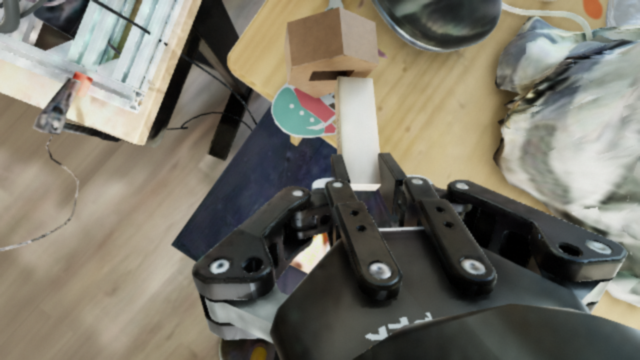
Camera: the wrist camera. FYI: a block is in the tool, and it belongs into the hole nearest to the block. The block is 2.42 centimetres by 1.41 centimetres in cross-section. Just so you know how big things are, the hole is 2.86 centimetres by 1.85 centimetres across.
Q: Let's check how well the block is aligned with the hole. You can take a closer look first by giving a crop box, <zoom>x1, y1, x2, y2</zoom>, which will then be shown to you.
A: <zoom>220, 10, 420, 210</zoom>
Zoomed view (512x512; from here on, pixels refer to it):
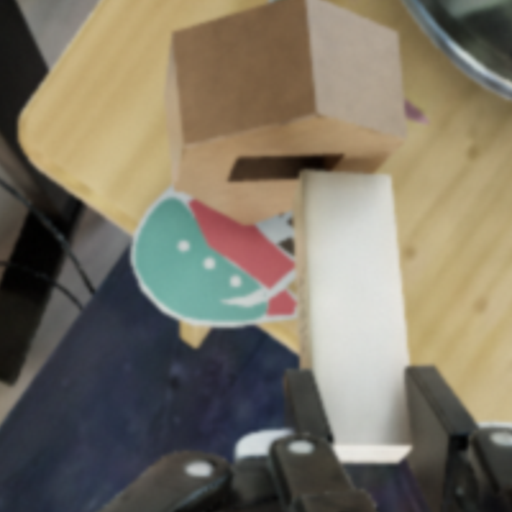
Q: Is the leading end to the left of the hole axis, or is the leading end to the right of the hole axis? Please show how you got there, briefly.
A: Leading end at (340, 188), hole at (284, 168)
Gap along the axis ≈ 6.0 mm
Pushed straight in, it lands at (338, 166)
Its miss has a component of 54.0 px to the right
Scale that way ≈ 3.75 px/mm
Offset = 54.0 / 3.75 = 14.4 mm
So: Right
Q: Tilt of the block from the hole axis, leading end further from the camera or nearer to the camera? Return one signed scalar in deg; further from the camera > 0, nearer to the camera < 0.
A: 20
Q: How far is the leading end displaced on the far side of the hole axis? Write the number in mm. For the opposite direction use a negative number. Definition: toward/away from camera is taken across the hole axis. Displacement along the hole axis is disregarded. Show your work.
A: Leading end at (340, 188), hole at (284, 168)
Gap along the axis ≈ 6.0 mm
Pushed straight in, it lands at (338, 166)
Its miss has a component of 5.3 px further from the camera
Scale that way ≈ 1.24 px/mm
Offset = 5.3 / 1.24 = 4.3 mm
So: 4.3
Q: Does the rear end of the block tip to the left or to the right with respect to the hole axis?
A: Left
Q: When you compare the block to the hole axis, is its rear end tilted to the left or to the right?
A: Left
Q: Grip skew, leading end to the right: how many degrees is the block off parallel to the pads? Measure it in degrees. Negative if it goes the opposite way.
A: 1
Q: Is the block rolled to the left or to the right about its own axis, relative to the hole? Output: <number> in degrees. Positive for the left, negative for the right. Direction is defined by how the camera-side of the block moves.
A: 2
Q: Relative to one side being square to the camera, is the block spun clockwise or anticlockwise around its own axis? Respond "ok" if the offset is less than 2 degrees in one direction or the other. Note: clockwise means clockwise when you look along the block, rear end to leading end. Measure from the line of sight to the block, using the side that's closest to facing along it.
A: Clockwise
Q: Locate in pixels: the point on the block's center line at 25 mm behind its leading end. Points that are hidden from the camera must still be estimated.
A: (345, 269)
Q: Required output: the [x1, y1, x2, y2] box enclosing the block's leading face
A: [291, 168, 391, 207]
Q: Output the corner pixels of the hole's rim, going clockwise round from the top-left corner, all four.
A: (236, 157), (345, 153), (325, 178), (226, 182)
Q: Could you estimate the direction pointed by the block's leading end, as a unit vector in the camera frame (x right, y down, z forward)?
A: [-0.02, -0.95, 0.31]
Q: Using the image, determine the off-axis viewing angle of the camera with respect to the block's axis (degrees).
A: 53
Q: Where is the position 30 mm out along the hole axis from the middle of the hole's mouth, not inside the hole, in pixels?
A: (294, 281)
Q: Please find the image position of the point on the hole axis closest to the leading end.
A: (286, 191)
